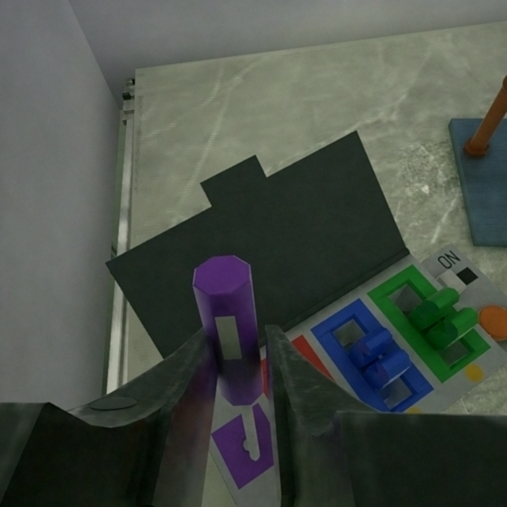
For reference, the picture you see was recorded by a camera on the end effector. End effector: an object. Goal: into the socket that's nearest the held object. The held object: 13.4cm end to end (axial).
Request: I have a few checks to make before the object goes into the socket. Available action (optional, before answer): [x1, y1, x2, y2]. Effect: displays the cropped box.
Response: [210, 407, 310, 507]
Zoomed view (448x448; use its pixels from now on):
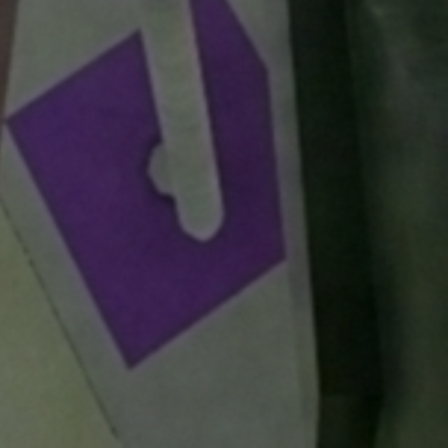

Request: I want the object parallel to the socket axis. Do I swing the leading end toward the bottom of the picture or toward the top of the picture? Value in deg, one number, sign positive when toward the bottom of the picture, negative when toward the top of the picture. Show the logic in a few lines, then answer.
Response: Leading end at [203, 228]
50 mm back along its center line: [165, 16]
If it were straight, that would be at [166, 212]
The difference has a component of 198.4 px toward the top of the picture
At about 11.62 px/mm, that's 198.4 / 11.62 = 17.1 mm
Its tail end leans asin(17.1 / 50) = 20° that way, so its leading end points toward the bottom of the picture
Answer: -20

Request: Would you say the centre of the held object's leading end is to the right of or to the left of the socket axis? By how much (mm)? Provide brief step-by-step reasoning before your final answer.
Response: Leading end at [203, 228], socket at [173, 165]
Gap along the axis ≈ 28.1 mm
Pushed straight in, it lands at [218, 234]
Its miss has a component of 44.6 px to the right
Scale that way ≈ 7.56 px/mm
Offset = 44.6 / 7.56 = 5.9 mm
Answer: Right, 5.9 mm

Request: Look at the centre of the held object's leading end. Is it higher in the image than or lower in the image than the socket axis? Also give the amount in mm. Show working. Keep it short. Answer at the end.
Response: Leading end at [203, 228], socket at [173, 165]
Gap along the axis ≈ 28.1 mm
Pushed straight in, it lands at [218, 234]
Its miss has a component of 68.5 px toward the bottom of the picture
Scale that way ≈ 8.54 px/mm
Offset = 68.5 / 8.54 = 8.0 mm
Answer: Lower, 8.0 mm

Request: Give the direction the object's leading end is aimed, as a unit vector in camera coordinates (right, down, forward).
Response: [0.08, 0.75, 0.65]

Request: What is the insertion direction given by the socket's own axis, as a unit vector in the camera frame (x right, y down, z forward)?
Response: [0.07, 0.48, 0.87]

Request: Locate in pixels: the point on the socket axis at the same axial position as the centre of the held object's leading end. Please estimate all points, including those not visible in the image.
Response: [154, 151]
